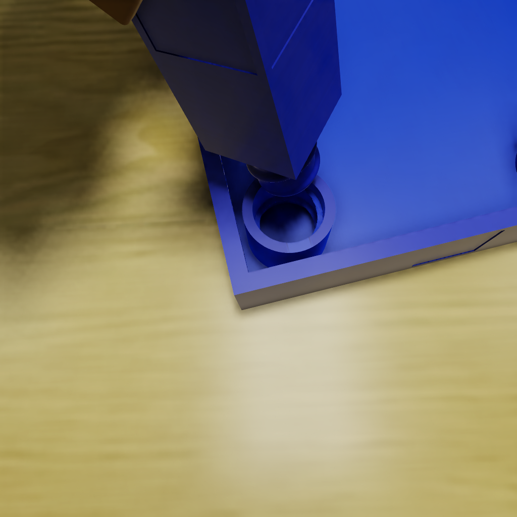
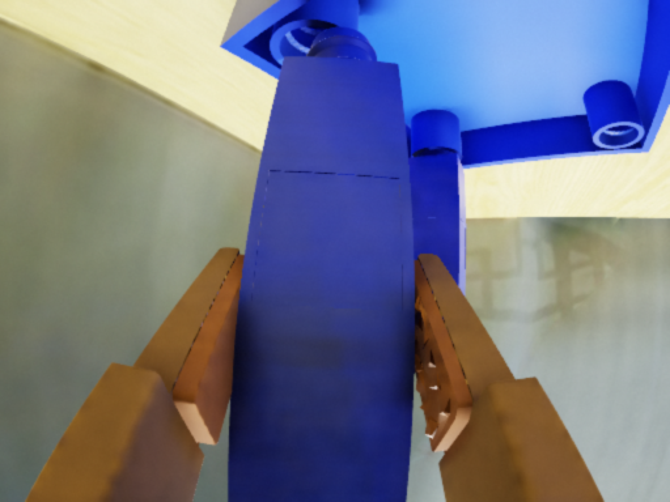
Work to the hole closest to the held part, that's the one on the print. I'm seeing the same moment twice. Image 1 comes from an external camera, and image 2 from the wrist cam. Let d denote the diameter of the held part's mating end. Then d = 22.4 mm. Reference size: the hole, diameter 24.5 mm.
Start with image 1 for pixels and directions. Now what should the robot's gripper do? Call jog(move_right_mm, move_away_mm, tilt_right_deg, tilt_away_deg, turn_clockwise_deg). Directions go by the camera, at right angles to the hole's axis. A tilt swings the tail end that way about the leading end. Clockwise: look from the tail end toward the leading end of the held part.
jog(1.0, -11.4, 11, -6, 0)

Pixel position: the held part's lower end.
[287, 171]

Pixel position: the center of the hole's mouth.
[288, 208]

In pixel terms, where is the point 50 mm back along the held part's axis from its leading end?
[251, 53]

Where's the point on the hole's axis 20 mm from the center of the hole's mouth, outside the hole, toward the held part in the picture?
[290, 181]

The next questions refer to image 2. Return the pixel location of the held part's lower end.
[341, 49]

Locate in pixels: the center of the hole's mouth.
[313, 49]

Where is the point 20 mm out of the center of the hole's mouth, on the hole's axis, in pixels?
[307, 92]

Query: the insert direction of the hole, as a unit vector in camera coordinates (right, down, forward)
[0.07, -0.99, 0.12]

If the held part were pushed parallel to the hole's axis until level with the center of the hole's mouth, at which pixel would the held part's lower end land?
[341, 41]

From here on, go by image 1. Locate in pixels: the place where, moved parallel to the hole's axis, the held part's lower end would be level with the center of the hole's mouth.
[287, 177]
